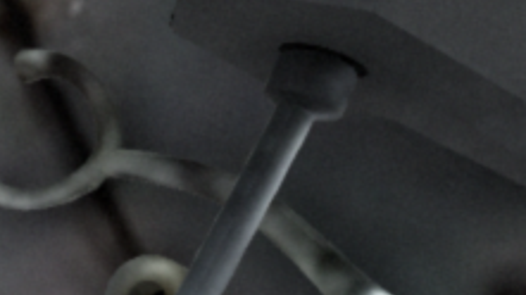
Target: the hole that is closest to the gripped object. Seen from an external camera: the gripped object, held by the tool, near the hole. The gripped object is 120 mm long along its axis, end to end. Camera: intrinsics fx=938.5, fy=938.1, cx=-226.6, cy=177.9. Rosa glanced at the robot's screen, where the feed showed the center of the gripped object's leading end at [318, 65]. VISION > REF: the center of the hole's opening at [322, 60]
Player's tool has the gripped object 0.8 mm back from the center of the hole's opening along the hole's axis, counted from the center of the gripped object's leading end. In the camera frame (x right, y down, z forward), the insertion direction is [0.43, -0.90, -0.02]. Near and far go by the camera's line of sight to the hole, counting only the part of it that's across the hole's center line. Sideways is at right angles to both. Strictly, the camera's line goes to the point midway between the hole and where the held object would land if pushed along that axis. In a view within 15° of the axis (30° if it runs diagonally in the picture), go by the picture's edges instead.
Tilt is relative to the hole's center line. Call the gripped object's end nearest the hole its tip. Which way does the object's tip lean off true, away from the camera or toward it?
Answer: Away

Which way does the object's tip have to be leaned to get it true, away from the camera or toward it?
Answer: Toward
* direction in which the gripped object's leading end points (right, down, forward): [0.48, -0.87, 0.06]
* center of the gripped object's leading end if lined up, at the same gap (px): [318, 67]
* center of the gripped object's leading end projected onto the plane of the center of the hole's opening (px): [321, 58]
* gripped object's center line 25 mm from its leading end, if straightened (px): [208, 289]
